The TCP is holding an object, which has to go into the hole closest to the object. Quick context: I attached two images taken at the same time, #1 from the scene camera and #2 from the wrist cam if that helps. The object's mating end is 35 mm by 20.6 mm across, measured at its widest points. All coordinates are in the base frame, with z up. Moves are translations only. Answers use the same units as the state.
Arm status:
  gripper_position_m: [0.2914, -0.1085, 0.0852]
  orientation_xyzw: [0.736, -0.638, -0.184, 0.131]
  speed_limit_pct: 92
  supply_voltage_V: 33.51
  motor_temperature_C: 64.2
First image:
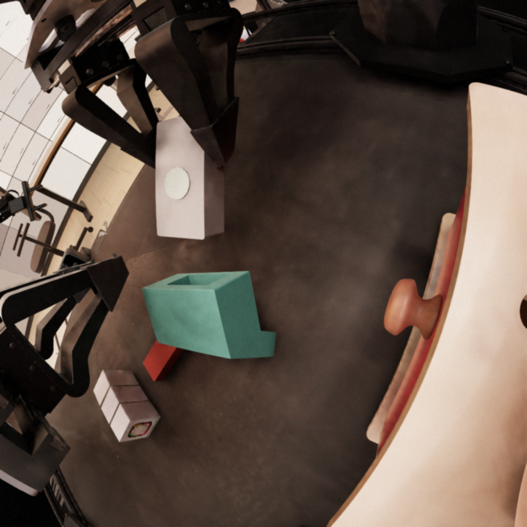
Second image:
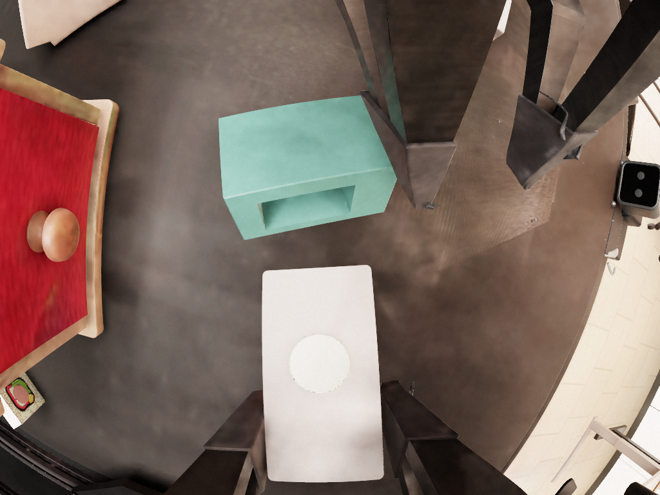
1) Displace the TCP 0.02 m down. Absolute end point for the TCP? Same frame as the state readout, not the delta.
[0.2914, -0.1085, 0.0652]
